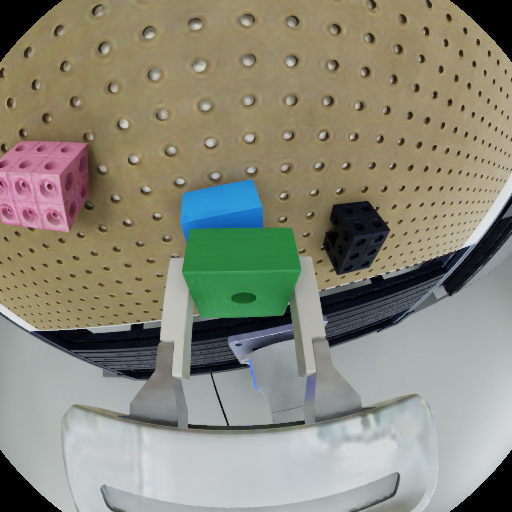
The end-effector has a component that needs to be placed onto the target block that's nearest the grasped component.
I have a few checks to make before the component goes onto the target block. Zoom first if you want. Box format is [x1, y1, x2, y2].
[170, 190, 340, 360]
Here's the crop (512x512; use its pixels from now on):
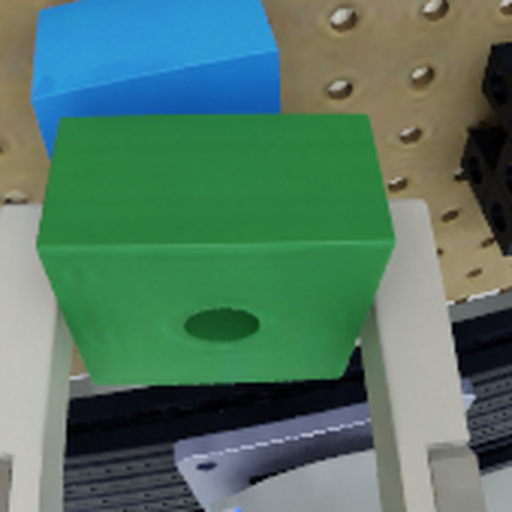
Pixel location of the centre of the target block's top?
(167, 175)
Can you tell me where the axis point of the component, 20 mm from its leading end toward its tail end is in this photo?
(215, 282)
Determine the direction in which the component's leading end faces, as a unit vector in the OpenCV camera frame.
[-0.05, -0.79, 0.61]
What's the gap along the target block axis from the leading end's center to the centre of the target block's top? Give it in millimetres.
8.5 mm
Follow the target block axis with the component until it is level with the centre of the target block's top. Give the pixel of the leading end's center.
(208, 179)
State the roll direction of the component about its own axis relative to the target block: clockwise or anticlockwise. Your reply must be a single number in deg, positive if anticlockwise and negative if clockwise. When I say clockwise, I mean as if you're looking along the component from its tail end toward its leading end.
-5
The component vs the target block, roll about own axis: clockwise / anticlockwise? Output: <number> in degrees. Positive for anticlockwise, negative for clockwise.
-5
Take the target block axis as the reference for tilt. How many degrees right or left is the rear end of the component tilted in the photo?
8° left.
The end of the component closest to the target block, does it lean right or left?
It leans right.
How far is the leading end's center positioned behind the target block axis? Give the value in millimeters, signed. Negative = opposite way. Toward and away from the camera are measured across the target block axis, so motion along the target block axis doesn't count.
3.9
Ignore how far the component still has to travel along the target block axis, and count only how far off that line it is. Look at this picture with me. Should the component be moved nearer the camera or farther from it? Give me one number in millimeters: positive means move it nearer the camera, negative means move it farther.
+3.9 mm
